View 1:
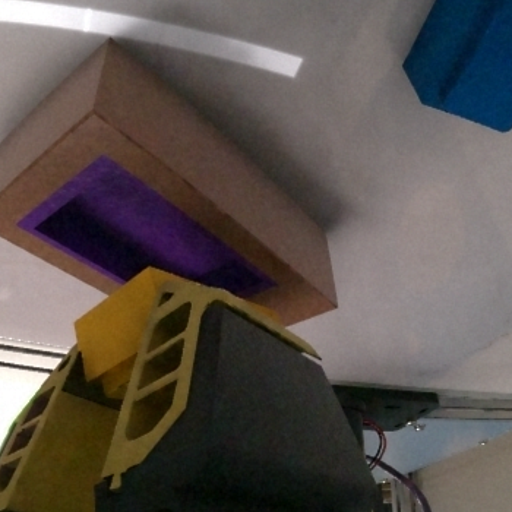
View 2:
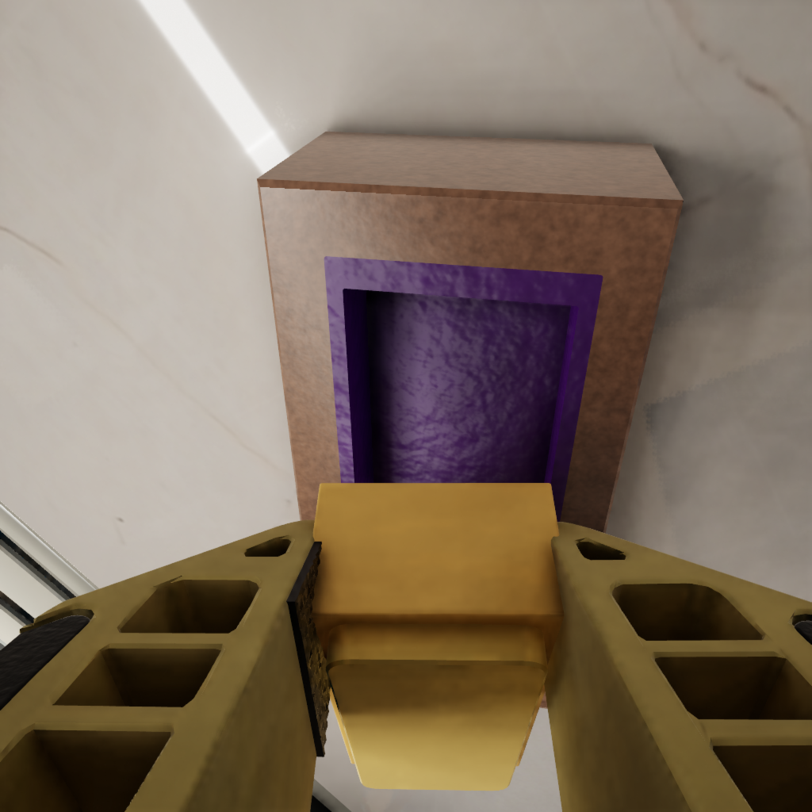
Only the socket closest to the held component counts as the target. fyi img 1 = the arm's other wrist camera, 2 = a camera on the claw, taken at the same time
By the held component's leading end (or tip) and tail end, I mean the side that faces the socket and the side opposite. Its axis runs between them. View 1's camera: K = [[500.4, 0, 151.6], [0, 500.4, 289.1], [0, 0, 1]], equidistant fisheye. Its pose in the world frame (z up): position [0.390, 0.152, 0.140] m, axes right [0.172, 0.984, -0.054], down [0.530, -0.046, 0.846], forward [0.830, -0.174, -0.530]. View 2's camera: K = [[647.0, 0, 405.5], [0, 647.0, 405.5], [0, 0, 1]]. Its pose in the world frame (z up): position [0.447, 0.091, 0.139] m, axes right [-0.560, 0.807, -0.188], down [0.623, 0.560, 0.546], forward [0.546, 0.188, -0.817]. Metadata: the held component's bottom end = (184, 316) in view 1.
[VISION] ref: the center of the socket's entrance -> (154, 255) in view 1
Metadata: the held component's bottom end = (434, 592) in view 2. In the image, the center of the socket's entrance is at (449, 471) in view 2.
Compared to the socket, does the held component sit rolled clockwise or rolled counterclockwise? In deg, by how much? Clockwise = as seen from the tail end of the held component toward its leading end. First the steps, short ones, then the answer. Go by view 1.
Across its leading end, its midline runs from (149, 338) to (223, 292)
Matched to the socket, that would run from (149, 338) to (223, 292)
So it's rolled about 0°
Answer: 0°

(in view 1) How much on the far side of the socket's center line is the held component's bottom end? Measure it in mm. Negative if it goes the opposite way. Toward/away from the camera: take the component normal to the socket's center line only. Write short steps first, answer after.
View 1: leading end at (184, 316), socket at (154, 255)
View 2: leading end at (434, 592), socket at (449, 471)
Let g be the gap along the axis, d the offset away from view 1's camera, and s the offset to the right in view 1
s ≈ 10.1 mm
In view 1 it looks 18.3 mm out along the axis: 0.81 g + 0.59 d - 0.02 s = 18.3
In view 2 it looks 1.7 mm across the axis (right is positive): -0.6 d + 0.8 s = 1.7
Solving: g = 15.1 mm, d = 10.6 mm
Answer: 10.6

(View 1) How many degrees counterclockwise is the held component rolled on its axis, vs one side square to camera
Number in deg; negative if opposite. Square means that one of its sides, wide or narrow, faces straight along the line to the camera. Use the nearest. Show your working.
Across its leading end, its midline runs from (149, 338) to (223, 292)
Square to the camera, that would run from (135, 330) to (233, 302)
So it's rolled about 35° counterclockwise
Answer: 35

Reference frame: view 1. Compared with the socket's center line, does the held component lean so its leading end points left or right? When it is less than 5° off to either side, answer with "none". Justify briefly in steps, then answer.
Leading end at (184, 316)
10 mm back along its center line: (193, 345)
If it were straight, that would be at (184, 345)
The difference has a component of 9.1 px right
At about 3.29 px/mm, that's 9.1 / 3.29 = 2.8 mm
Its tail end leans asin(2.8 / 10) = 16° that way, so its leading end points left
Answer: Left

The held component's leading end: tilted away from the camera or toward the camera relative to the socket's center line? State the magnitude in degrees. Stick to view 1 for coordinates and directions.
Toward, 3°

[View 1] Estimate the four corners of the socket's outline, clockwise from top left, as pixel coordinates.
(33, 228), (111, 169), (264, 281), (184, 314)

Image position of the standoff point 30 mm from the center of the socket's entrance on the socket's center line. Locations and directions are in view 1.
(149, 342)

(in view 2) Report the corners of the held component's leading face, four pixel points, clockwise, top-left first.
(319, 482), (551, 481), (510, 664), (358, 663)

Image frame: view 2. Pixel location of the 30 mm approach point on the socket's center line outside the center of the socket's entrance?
(421, 603)

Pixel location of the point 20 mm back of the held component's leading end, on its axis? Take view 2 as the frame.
(435, 713)

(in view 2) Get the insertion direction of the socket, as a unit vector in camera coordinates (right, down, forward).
[0.19, -0.55, 0.82]

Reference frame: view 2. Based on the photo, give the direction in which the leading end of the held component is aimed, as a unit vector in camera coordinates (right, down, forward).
[0.02, -0.73, 0.68]

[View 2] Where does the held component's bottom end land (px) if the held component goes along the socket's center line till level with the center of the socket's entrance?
(446, 529)

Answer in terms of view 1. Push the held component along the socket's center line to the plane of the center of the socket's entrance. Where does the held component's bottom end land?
(185, 275)
